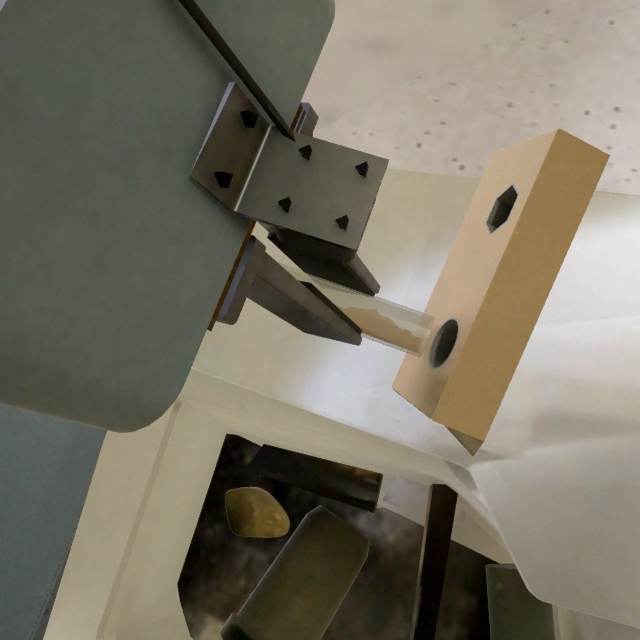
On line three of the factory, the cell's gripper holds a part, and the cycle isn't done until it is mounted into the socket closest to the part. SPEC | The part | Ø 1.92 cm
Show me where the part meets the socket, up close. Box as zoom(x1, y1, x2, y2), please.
zoom(270, 240, 480, 450)
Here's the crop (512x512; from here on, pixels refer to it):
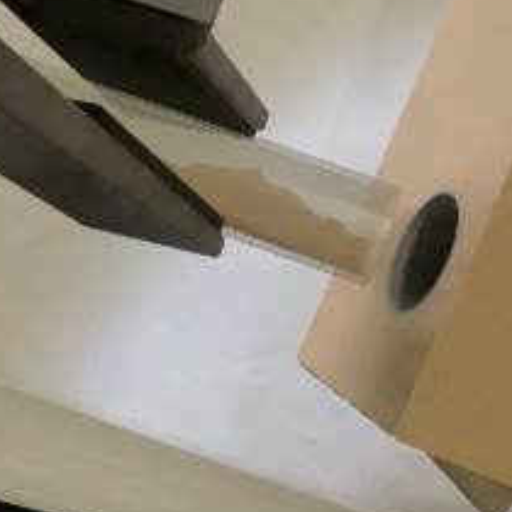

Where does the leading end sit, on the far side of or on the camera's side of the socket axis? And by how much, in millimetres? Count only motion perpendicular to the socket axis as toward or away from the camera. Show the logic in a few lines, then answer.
Leading end at (382, 236), socket at (422, 251)
Gap along the axis ≈ 3.7 mm
Pushed straight in, it lands at (400, 244)
Its miss has a component of 23.5 px away from the camera
Scale that way ≈ 2.18 px/mm
Offset = 23.5 / 2.18 = 10.8 mm
So: Far side, 10.8 mm

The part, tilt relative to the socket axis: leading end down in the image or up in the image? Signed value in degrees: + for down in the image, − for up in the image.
-4

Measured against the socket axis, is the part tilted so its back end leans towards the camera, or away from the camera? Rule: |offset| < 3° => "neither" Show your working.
If it were straight, the part would be seen about 69° from end-on
It's seen about 83° from end-on
Its back end leans 83 - 69 = 14° away from the camera, so its leading end points towards the camera
So: Away

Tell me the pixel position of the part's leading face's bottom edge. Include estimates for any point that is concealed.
(364, 286)

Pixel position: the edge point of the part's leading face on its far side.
(377, 233)

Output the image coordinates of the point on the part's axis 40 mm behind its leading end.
(175, 163)

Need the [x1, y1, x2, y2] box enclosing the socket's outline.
[389, 192, 458, 311]

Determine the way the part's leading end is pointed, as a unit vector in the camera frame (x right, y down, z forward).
[0.94, 0.33, -0.05]

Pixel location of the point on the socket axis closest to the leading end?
(404, 244)

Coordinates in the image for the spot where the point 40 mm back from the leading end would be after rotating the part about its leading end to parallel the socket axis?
(185, 152)

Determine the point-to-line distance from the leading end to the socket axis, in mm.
10.8 mm
